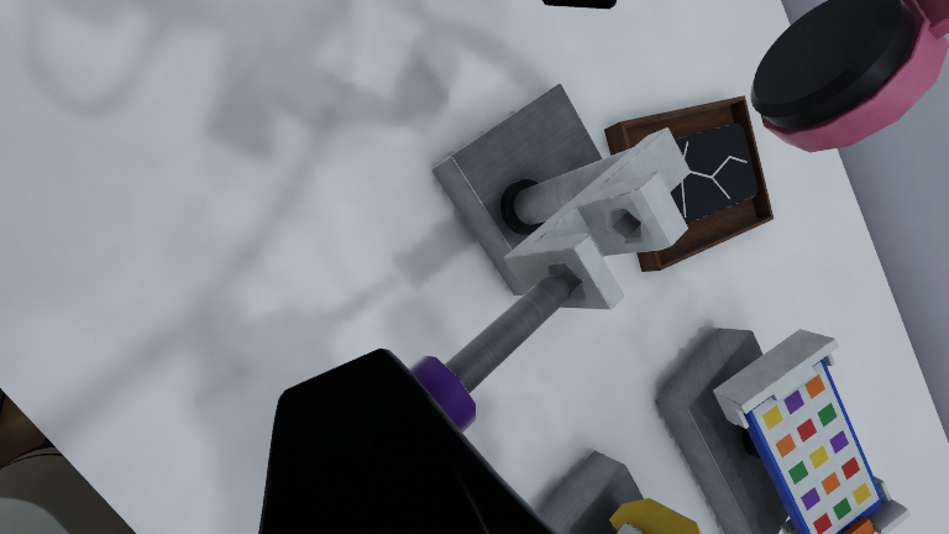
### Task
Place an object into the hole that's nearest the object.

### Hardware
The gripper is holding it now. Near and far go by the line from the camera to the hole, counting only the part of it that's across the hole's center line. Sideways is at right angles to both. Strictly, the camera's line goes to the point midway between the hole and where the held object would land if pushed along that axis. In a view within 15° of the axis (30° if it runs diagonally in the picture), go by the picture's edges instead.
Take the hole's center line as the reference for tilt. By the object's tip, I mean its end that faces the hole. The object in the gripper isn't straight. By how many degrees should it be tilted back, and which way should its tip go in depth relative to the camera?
6°, tip toward the camera
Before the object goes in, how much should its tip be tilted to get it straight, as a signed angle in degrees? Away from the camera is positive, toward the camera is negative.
-6°
